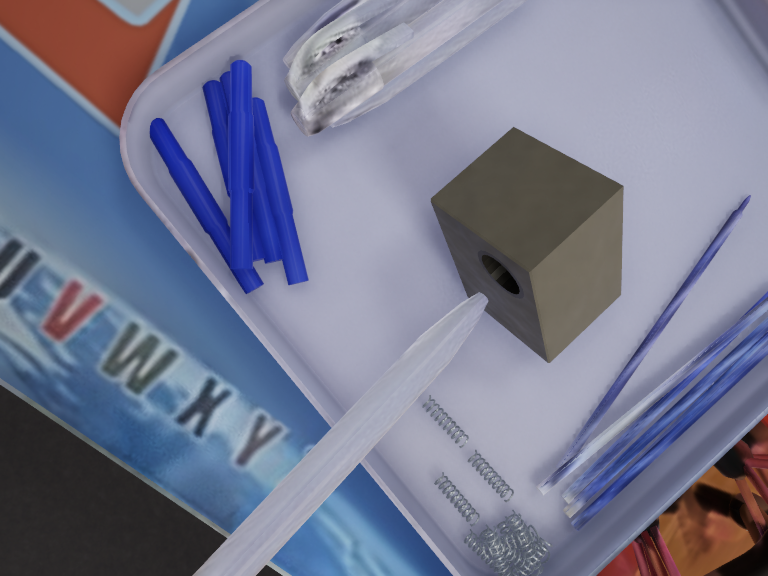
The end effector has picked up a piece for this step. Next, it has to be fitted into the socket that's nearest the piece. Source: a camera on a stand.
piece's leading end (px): (483, 296)
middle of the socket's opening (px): (500, 274)
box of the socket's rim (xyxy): [481, 254, 519, 294]
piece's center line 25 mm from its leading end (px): (415, 369)
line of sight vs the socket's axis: 73°
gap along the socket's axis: 5.7 mm
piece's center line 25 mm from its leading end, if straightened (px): (409, 364)
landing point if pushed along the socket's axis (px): (499, 281)
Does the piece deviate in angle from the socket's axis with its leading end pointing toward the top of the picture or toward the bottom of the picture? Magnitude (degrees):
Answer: 4° up
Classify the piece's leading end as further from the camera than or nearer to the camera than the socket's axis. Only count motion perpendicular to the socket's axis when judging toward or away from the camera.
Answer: further
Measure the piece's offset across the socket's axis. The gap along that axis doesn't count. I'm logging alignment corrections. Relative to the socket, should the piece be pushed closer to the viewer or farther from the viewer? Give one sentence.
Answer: It should be pushed closer to the viewer.
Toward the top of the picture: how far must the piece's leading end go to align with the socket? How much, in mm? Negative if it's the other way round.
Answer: 1.2
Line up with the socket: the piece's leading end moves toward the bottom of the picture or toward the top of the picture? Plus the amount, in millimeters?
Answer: 1.2 mm up
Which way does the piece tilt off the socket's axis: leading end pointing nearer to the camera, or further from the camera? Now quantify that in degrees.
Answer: 5° further
